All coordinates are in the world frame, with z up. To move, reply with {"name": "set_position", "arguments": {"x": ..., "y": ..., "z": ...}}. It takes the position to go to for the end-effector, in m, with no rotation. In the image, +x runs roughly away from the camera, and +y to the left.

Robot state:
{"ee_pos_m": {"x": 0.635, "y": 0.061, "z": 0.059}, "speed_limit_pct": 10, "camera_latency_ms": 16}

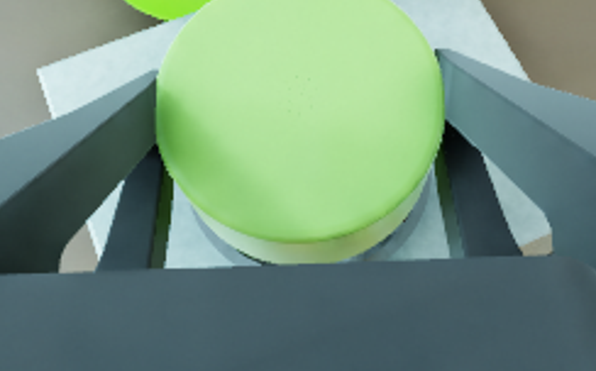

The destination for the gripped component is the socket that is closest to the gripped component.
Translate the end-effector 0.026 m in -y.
{"name": "set_position", "arguments": {"x": 0.635, "y": 0.035, "z": 0.059}}

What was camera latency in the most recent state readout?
16 ms
